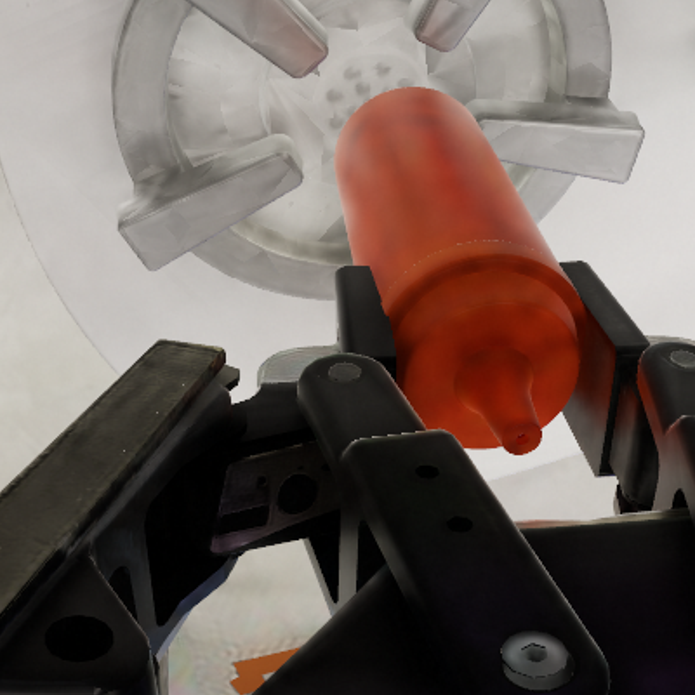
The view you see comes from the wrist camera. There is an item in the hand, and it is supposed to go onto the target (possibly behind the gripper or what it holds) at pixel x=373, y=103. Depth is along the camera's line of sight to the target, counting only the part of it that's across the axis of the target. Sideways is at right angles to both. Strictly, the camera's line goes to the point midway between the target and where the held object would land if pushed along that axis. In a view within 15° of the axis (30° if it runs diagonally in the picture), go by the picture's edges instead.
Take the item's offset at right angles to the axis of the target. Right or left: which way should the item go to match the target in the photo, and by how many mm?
Left, 2.9 mm
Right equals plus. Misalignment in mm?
2.9 mm
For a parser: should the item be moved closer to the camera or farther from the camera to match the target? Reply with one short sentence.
It should be moved closer to the camera.
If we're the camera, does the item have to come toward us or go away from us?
toward us
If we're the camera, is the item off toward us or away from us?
away from us
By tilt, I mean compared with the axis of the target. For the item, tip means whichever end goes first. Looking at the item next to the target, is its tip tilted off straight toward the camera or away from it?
Its tip is tilted off away from the camera.
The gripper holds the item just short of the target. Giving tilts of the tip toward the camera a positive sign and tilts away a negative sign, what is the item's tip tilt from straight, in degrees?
-12.8°
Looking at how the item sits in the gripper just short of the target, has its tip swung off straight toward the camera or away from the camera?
Its tip has swung 12.8° away from the camera.
